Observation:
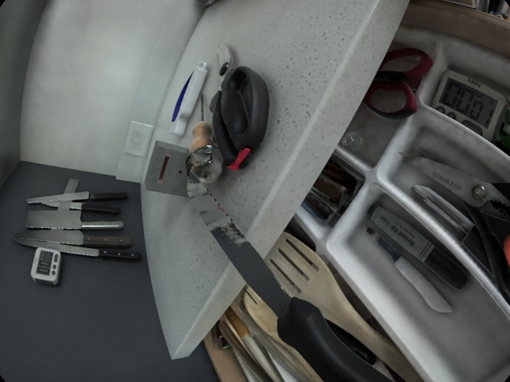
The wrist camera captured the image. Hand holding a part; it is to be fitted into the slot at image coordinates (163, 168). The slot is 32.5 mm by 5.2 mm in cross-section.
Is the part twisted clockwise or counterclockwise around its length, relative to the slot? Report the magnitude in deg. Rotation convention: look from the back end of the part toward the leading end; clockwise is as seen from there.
Counterclockwise, 12°
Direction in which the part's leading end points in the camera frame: [-0.56, -0.53, 0.63]
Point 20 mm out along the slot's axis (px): [166, 175]
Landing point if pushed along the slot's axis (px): [176, 159]
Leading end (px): [187, 180]
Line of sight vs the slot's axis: 24°
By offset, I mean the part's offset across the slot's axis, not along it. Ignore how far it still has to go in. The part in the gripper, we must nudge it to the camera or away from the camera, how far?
Away from the camera, 3.6 mm.
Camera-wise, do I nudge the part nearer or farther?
farther
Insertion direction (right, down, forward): [-0.49, -0.46, 0.74]
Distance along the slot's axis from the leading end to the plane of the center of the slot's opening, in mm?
Hard to tell at this size: about 42 to 70 mm. A closer look would settle it.
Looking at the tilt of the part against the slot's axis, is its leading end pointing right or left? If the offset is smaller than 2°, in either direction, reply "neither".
Left
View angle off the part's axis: 37°
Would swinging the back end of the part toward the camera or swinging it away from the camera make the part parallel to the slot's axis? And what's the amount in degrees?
Toward, 7°
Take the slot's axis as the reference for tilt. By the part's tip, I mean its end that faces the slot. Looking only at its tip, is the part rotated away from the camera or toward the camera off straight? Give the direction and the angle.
Toward the camera, 7°
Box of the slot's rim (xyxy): [158, 155, 169, 181]
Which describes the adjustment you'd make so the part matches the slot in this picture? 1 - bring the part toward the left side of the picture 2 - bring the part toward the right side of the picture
1
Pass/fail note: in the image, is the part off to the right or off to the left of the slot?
Off to the right
